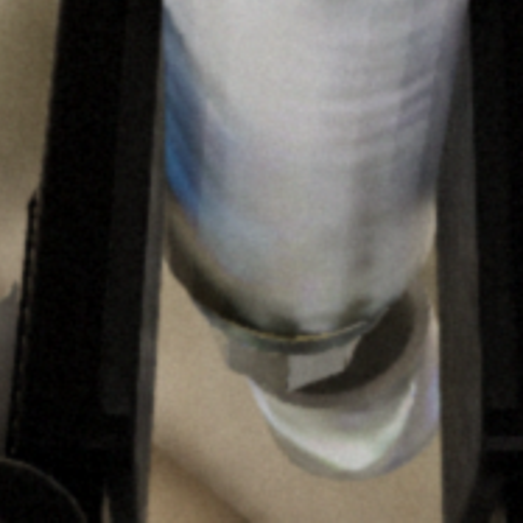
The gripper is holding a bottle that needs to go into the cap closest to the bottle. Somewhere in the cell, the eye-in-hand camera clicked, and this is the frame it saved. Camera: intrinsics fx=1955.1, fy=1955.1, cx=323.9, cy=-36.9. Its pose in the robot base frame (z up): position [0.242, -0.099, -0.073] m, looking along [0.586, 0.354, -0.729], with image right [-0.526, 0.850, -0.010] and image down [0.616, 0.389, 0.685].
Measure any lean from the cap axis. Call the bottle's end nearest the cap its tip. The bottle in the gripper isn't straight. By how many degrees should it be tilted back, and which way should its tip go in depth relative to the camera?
9°, tip toward the camera
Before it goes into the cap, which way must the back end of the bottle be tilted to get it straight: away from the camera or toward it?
The back end must be tilted 9° away from the camera.
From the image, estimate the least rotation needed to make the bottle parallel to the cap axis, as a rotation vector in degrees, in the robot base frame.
[4, -3, 14]
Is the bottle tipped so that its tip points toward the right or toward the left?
Its tip points toward the left.
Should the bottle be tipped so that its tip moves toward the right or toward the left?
Its tip should move toward the right.
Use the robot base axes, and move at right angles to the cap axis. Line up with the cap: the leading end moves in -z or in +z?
-z
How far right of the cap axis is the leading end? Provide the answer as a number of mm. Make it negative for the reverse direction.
-4
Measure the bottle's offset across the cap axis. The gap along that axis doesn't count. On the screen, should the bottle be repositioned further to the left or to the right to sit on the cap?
It should be repositioned further to the right.
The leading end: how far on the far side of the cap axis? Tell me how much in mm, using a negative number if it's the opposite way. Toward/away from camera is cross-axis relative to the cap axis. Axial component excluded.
-4
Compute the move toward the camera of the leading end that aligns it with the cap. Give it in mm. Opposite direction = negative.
-4
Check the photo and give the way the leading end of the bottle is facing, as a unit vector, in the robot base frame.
[0.87, 0.48, -0.12]
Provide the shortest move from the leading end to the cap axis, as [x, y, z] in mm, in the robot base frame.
[-1.7, 1.4, -4.9]
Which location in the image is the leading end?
(285, 317)
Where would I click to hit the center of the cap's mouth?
(331, 320)
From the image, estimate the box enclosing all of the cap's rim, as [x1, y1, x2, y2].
[250, 250, 415, 395]
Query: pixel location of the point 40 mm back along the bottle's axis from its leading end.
(307, 21)
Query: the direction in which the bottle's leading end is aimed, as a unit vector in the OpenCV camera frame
[-0.05, 0.64, 0.77]
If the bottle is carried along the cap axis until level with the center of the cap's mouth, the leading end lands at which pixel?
(306, 371)
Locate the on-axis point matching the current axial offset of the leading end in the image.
(312, 265)
